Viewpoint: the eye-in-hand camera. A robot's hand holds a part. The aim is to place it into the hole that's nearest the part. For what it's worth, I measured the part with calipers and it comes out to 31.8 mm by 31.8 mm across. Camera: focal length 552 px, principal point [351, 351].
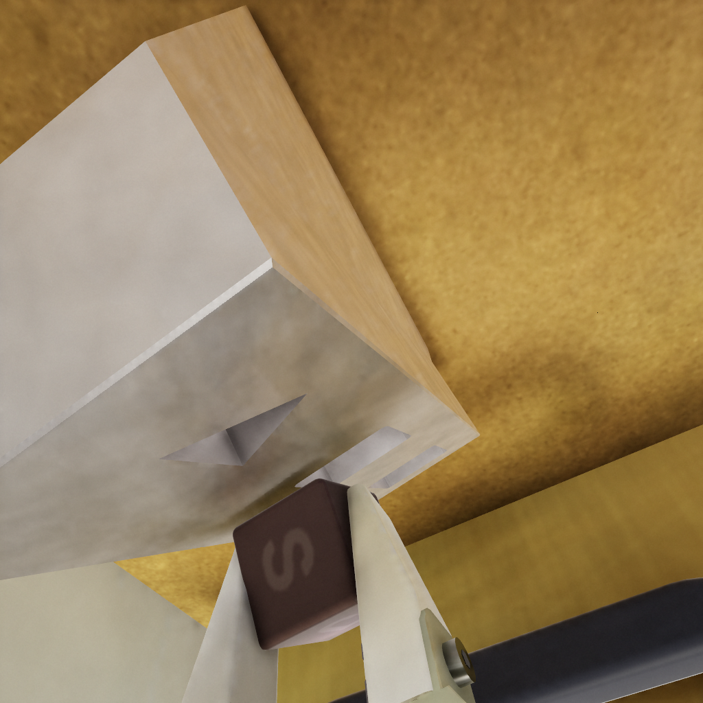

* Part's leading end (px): [306, 508]
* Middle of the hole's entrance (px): [356, 459]
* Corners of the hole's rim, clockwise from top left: [292, 487], [386, 425], [412, 435], [332, 487]
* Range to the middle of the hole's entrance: 17.4 cm
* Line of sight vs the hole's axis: 78°
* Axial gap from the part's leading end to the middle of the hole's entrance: 6.9 mm
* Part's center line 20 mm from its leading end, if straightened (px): [339, 574]
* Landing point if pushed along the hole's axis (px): [295, 487]
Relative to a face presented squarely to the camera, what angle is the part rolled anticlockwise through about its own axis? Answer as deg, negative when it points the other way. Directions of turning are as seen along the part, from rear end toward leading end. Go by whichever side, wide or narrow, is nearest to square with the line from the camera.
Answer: 30
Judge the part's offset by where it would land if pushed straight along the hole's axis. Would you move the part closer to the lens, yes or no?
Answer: No
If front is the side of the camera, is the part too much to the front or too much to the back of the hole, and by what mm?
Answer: Too much to the front, 8.1 mm.
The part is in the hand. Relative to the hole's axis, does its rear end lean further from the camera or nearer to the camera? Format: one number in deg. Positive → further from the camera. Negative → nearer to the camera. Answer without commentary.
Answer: -10
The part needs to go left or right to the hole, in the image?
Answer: Right
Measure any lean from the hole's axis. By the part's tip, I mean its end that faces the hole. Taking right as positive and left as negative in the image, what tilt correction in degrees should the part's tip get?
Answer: -8°
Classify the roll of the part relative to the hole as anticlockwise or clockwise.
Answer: Anticlockwise
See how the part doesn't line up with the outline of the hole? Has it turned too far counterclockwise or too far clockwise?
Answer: counterclockwise
